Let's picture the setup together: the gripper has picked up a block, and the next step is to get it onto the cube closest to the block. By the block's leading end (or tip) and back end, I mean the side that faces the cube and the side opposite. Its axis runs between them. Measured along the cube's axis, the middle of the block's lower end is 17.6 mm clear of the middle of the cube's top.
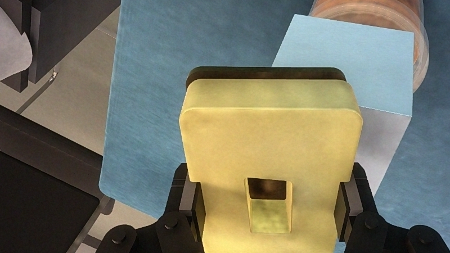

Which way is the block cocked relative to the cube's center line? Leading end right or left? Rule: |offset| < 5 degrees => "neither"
left

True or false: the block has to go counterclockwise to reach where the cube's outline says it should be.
False.

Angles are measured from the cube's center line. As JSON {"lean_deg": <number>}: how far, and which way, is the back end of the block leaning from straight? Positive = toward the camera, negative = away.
{"lean_deg": 11.1}

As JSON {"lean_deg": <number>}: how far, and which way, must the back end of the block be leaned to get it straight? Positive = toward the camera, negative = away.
{"lean_deg": -11.1}

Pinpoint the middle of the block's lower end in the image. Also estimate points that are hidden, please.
(265,159)

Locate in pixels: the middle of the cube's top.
(323,148)

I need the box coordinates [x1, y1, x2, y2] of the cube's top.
[260, 86, 413, 198]

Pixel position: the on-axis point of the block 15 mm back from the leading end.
(266,180)

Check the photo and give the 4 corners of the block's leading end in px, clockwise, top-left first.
(185,65), (348,64), (321,223), (210,223)

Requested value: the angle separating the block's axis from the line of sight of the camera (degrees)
43.8

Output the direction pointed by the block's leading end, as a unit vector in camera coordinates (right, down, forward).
[0.01, -0.64, 0.76]

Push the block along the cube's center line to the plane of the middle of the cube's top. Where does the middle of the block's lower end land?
(274,134)

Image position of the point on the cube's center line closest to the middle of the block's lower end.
(317,174)
